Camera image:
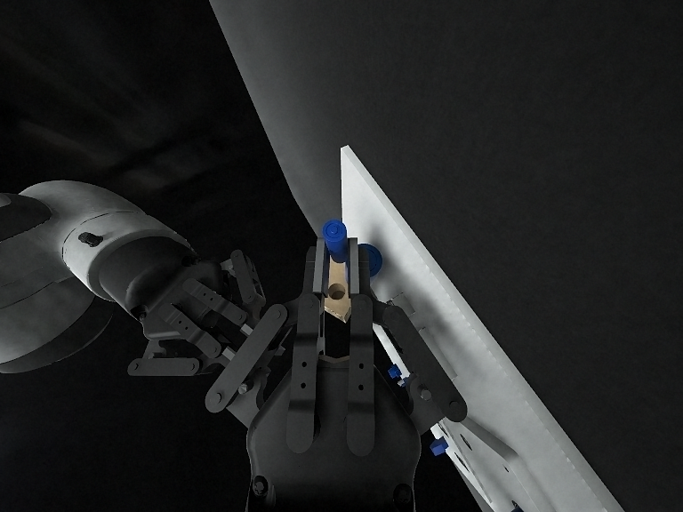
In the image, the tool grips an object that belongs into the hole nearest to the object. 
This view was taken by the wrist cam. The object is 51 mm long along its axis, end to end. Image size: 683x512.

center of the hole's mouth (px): (336, 291)
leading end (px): (339, 255)
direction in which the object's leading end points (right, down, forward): [0.06, 0.29, 0.96]
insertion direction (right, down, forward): [0.07, 0.44, 0.90]

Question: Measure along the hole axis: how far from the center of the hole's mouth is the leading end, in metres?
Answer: Can't tell exactly at this size: about 0.057 to 0.081 m. A closer look would settle it.
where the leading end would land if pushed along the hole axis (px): (345, 284)
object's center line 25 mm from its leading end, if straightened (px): (336, 239)

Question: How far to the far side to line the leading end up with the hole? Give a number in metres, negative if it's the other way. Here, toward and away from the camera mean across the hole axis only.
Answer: -0.006

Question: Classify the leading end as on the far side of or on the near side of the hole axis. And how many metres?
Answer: far side, 0.006 m

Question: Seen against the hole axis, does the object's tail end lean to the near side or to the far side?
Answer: near side
